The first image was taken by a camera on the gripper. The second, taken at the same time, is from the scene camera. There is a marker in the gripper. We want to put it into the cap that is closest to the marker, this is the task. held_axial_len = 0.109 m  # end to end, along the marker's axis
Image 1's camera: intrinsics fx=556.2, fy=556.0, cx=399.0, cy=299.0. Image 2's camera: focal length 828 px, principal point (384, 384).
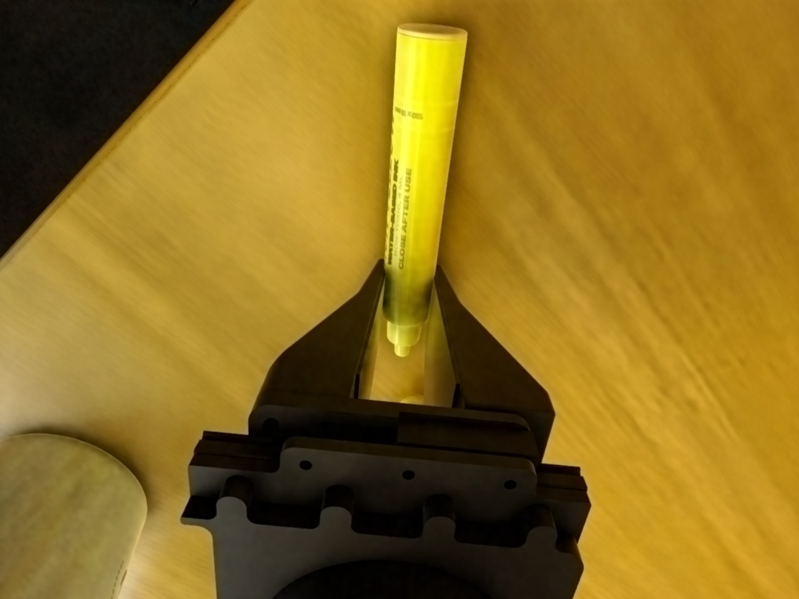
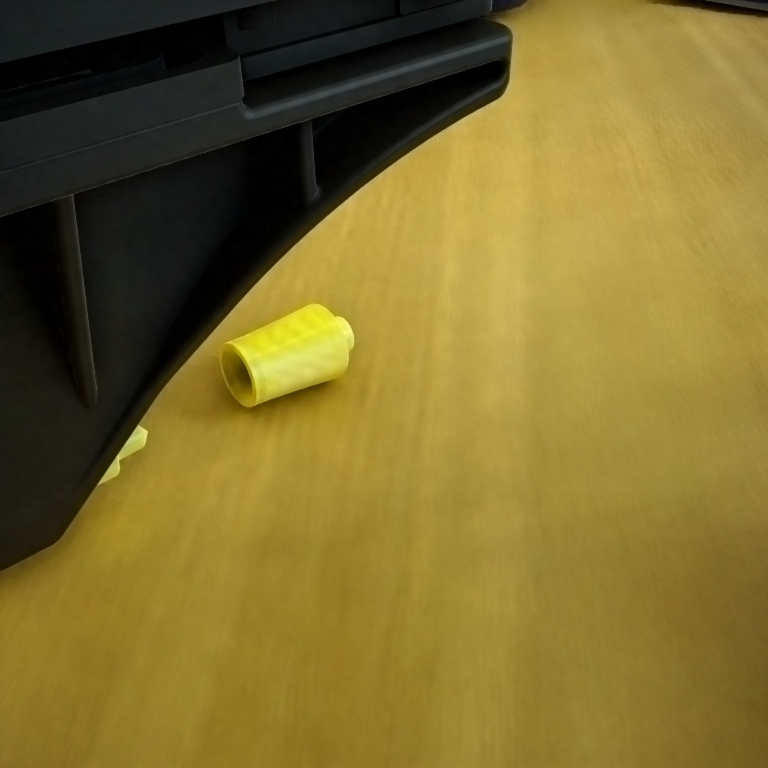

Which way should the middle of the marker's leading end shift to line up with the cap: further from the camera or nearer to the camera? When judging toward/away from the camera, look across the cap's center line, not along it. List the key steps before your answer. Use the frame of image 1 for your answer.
Image 1: leading end at (401, 356), cap at (415, 407)
Image 2: leading end at (147, 431), cap at (237, 375)
Let g be the gap along the axis, d the offset away from image 1's camera, and s the offset to the right in image 1
s ≈ -7.8 mm
In image 1 it looks 17.3 mm out along the axis: 0.73 g + 0.68 d + 0.02 s = 17.3
In image 2 it looks 3.7 mm across the axis (down is positive): 0.72 d - 0.69 s = 3.7
Solving: g = 26.1 mm, d = -2.3 mm
So: further
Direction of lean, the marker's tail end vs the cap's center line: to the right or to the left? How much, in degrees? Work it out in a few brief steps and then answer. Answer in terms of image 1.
Leading end at (401, 356)
50 mm back along its center line: (412, 233)
If it were straight, that would be at (415, 232)
The difference has a component of 2.3 px to the left
At about 3.14 px/mm, that's 2.3 / 3.14 = 0.7 mm
Its tail end leans asin(0.7 / 50) = 1° that way, so its leading end points to the right
So: 1° left
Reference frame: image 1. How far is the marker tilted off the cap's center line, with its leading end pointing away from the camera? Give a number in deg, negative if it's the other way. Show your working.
Leading end at (401, 356)
50 mm back along its center line: (412, 233)
If it were straight, that would be at (415, 232)
The difference has a component of 1.1 px nearer to the camera
At about 1.35 px/mm, that's 1.1 / 1.35 = 0.8 mm
Its tail end leans asin(0.8 / 50) = 1° that way, so its leading end points further from the camera
So: +1
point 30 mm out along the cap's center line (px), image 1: (424, 346)
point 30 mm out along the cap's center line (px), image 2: (111, 425)
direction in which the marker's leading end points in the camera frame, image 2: [0.76, -0.35, 0.56]
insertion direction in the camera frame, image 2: [0.77, -0.35, 0.54]
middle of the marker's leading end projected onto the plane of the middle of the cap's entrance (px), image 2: (255, 386)
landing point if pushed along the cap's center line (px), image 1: (395, 408)
